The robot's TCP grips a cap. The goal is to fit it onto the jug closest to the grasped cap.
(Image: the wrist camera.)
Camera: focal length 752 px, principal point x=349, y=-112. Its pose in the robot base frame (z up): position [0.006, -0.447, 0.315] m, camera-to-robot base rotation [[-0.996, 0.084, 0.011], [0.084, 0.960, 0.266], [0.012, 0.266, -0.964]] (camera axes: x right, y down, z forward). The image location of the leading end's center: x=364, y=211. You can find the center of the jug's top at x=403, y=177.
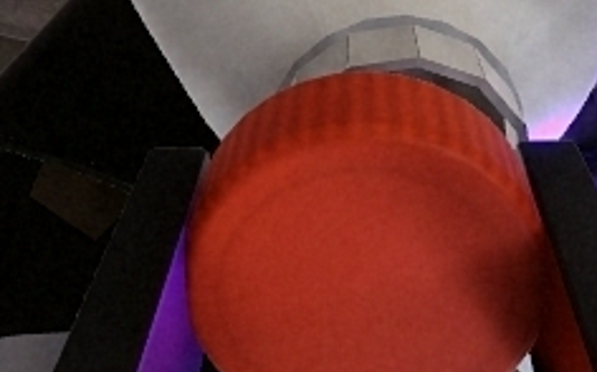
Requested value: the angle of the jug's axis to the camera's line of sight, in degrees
37°
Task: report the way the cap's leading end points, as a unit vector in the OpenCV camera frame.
[0.01, -0.27, 0.96]
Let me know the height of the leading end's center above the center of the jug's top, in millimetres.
5.8 mm
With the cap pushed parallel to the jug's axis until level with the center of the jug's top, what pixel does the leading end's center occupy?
x=363, y=181
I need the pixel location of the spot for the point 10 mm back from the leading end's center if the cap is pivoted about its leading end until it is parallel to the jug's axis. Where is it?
x=367, y=274
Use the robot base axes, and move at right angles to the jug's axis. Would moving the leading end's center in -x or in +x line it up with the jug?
-x
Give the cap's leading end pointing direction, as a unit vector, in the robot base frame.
[-0.03, -0.01, -1.00]
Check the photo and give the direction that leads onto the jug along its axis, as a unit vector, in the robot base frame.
[0.00, 0.00, -1.00]
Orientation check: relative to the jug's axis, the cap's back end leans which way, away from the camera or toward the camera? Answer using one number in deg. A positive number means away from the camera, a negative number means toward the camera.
0
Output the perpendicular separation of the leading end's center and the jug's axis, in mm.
5.2 mm
